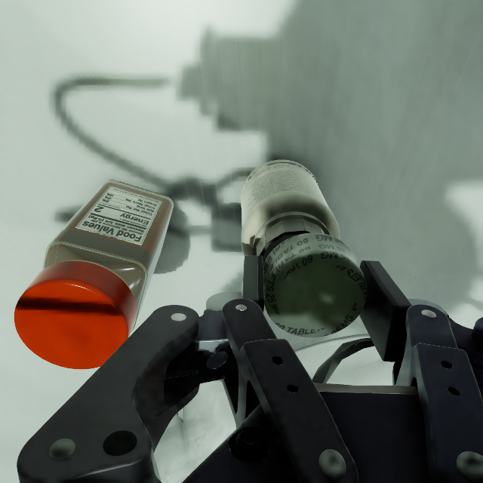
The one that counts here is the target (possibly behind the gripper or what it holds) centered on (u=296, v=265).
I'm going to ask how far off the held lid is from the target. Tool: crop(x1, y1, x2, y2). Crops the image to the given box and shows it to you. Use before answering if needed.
crop(210, 180, 370, 340)
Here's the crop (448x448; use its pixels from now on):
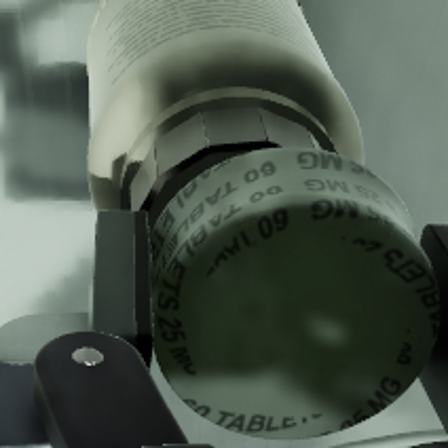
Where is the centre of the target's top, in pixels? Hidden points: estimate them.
[242, 239]
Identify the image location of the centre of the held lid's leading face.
[280, 269]
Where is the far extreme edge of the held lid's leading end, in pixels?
[307, 375]
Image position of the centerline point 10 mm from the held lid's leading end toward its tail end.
[290, 308]
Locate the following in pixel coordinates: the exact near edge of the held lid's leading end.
[250, 151]
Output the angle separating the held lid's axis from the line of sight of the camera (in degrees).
33
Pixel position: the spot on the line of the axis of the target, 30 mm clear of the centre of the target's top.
[270, 356]
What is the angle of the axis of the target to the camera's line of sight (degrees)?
31
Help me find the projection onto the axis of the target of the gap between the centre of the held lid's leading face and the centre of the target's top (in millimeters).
10.4
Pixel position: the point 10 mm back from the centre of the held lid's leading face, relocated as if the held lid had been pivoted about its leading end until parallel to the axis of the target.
[291, 308]
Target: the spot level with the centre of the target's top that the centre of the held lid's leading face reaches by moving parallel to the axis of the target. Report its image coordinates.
[270, 233]
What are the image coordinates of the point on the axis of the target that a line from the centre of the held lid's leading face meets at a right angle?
[250, 275]
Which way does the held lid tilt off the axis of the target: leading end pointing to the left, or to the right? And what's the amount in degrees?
1 degree right
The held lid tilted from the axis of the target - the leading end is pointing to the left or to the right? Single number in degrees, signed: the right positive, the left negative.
1
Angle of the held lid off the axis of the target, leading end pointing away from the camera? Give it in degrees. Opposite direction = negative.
0
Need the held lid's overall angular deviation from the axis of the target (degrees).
1
